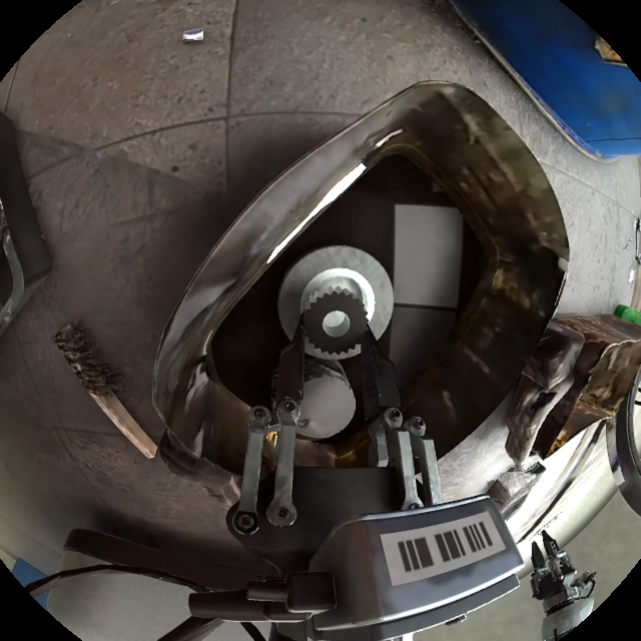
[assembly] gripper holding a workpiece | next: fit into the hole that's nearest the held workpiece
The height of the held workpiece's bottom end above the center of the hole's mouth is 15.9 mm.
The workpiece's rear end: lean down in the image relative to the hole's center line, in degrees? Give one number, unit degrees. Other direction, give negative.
-3.2
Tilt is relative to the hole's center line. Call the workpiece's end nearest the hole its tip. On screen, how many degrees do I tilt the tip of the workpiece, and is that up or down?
3.2°, up
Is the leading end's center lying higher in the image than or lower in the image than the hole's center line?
Lower
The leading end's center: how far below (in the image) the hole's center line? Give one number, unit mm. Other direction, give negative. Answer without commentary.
1.3
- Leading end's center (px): (332, 315)
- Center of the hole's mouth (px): (338, 306)
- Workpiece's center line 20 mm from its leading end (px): (336, 323)
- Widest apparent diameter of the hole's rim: 61 px
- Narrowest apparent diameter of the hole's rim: 57 px
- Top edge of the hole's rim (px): (338, 275)
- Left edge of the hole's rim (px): (307, 307)
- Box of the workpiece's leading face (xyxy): [302, 285, 362, 343]
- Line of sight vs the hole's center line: 20.1°
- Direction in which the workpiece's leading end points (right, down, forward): [-0.06, -0.27, 0.96]
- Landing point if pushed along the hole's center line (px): (328, 308)
